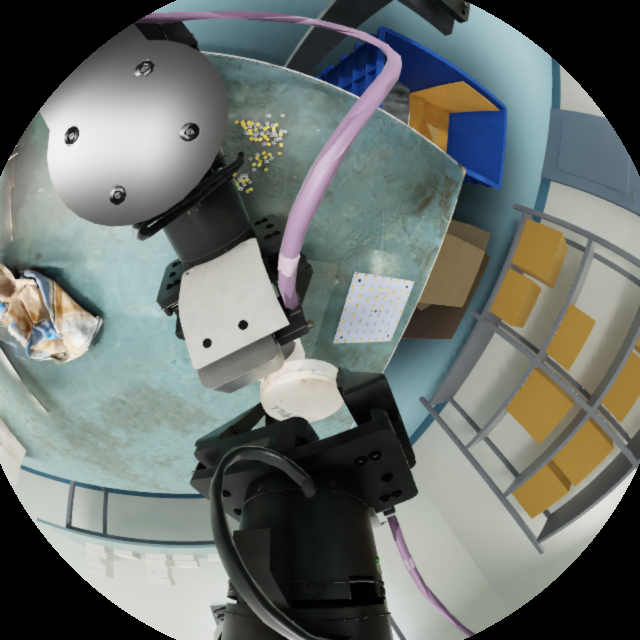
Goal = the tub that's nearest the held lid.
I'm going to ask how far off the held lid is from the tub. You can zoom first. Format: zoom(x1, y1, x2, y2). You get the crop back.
zoom(190, 290, 370, 470)
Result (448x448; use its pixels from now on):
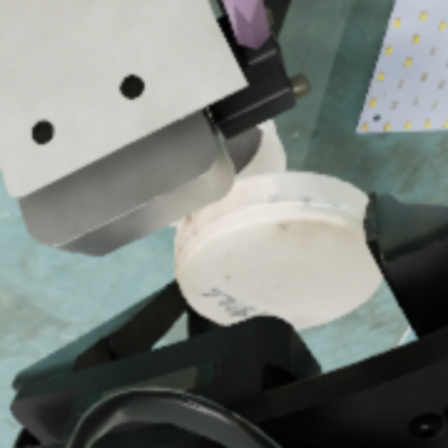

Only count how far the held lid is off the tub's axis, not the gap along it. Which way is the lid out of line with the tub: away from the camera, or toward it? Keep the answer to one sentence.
It is out of line toward the camera.

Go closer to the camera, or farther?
Farther.
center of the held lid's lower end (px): (278, 240)
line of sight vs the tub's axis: 42°
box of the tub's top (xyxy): [139, 115, 285, 231]
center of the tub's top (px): (214, 177)

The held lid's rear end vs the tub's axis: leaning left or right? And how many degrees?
13° left

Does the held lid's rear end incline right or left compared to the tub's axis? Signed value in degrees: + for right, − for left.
-13
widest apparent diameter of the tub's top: 149 px
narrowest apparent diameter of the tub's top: 111 px
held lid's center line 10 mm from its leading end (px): (282, 267)

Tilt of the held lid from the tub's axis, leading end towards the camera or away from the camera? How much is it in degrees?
2° towards

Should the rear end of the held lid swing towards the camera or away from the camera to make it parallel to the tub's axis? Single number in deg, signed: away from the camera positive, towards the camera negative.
-2
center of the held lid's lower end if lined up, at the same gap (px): (243, 259)
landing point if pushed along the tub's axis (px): (244, 161)
